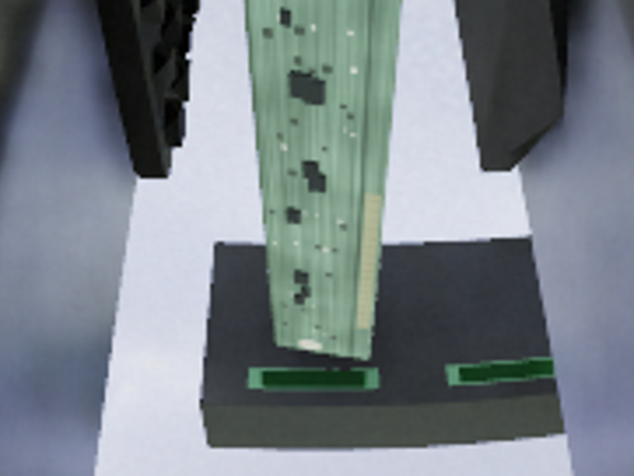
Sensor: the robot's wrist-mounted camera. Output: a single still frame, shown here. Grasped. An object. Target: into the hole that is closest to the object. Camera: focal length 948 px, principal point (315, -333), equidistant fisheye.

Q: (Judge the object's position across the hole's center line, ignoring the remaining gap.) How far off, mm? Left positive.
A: -1.6 mm

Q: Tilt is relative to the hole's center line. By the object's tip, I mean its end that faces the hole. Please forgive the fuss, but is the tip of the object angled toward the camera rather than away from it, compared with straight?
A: No

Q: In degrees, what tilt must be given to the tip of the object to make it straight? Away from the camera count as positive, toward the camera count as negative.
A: -7.5°

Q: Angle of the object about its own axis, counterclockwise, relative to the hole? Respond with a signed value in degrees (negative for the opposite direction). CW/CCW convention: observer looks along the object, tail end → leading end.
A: -11.5
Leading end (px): (322, 350)
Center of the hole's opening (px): (313, 379)
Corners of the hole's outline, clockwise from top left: (260, 370), (366, 370), (367, 387), (260, 386)
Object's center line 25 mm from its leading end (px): (322, 303)
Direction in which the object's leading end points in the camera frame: [0.01, 0.89, 0.45]
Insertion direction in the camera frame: [-0.01, 0.94, 0.33]
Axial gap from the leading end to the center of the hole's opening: 13.2 mm
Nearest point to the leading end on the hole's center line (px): (314, 352)
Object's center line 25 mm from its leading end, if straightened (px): (324, 289)
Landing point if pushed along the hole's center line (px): (321, 378)
